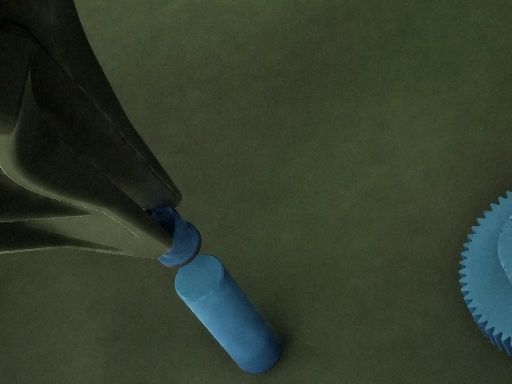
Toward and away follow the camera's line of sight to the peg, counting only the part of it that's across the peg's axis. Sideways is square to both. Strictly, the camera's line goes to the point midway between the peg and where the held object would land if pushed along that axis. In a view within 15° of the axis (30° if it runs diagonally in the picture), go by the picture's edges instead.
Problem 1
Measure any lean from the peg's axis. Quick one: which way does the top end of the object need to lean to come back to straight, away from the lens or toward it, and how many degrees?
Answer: Away from the lens, 6°
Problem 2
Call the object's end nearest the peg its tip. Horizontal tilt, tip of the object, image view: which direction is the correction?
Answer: Left
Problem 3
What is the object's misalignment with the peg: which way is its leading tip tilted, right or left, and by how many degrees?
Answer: Right, 4 degrees
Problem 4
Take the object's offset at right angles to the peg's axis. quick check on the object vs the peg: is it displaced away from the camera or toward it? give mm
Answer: away from the camera, 6.1 mm
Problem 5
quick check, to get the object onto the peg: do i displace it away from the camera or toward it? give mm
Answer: toward the camera, 6.1 mm
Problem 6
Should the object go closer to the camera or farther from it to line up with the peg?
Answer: Closer
